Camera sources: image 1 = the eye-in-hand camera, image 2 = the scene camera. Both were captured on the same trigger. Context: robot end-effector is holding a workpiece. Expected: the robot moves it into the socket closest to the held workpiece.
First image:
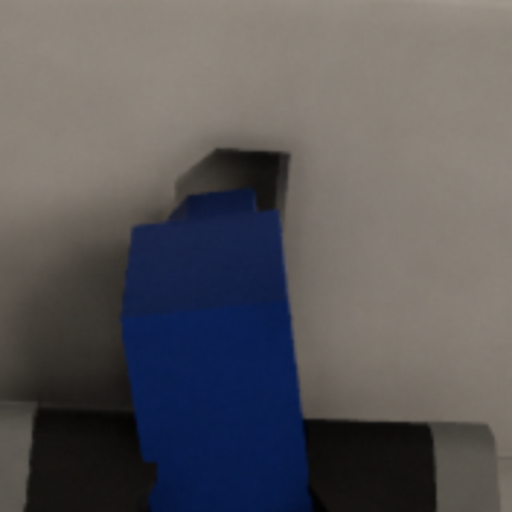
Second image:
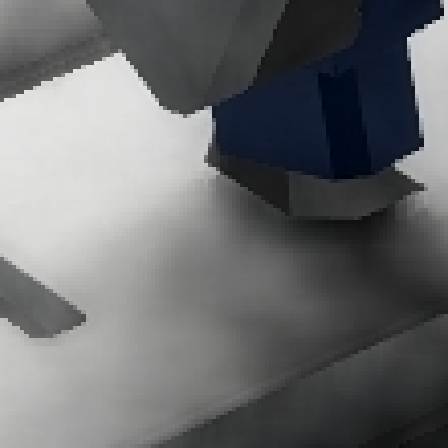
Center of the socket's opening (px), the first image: (226, 239)
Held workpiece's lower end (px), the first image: (220, 275)
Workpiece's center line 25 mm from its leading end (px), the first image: (221, 424)
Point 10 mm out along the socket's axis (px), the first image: (225, 302)
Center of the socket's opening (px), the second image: (300, 164)
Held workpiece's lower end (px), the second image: (311, 146)
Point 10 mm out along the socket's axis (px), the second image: (290, 51)
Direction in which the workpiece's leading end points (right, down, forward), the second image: [0.18, 0.92, 0.34]
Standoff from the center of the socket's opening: 2.7 mm
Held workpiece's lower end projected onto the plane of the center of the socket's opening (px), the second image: (313, 176)
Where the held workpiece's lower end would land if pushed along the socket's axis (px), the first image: (220, 259)
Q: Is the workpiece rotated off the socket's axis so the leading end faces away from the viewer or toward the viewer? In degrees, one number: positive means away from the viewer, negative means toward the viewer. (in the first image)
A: 8
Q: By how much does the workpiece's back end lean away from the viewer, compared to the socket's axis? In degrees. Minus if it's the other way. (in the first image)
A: -8
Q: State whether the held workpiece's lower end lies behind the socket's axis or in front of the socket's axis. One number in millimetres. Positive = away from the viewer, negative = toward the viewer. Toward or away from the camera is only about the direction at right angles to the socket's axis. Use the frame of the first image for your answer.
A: 2.2
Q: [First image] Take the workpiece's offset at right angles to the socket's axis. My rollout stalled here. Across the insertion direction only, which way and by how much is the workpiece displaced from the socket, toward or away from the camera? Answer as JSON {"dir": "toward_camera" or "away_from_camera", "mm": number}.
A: {"dir": "away_from_camera", "mm": 2.2}
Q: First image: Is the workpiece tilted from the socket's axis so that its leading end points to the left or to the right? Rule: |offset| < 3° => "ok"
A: ok
